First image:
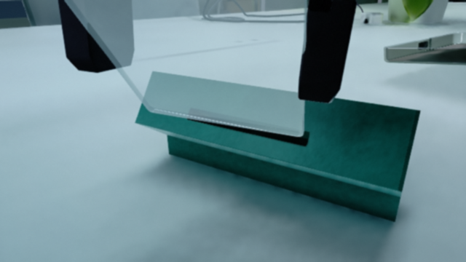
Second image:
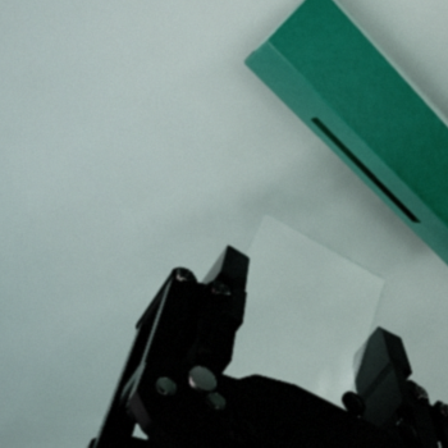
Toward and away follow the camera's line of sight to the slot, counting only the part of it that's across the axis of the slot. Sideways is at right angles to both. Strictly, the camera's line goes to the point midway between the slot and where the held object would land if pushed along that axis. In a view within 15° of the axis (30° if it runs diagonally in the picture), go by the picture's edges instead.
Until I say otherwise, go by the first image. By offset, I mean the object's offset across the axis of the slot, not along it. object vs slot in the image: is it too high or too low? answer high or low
low
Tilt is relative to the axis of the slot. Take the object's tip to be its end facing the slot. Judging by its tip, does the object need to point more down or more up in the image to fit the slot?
up
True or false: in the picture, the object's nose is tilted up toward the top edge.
False
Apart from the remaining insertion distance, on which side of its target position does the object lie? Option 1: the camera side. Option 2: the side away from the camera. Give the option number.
1
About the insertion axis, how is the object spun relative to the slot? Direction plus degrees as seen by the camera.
CCW 6.6°
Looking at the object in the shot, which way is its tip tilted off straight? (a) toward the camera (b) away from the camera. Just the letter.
b
